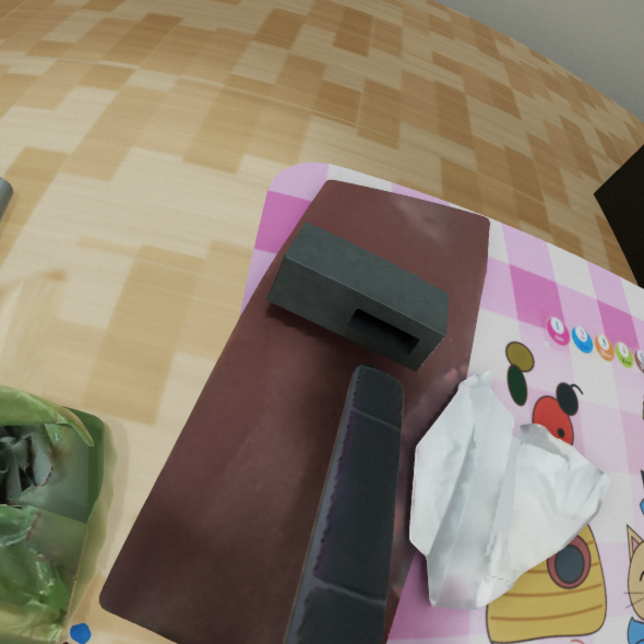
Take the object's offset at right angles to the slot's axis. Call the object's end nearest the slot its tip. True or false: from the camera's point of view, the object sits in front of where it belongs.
False
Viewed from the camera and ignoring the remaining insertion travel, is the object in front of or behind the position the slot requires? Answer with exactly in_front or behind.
behind
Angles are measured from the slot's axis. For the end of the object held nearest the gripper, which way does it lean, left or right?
right
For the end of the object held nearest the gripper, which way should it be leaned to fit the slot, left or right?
left
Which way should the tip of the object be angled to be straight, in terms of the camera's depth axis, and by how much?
Toward the camera, 15°
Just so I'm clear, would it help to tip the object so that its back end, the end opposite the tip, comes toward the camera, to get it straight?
No
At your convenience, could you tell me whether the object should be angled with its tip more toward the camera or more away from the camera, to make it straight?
Toward
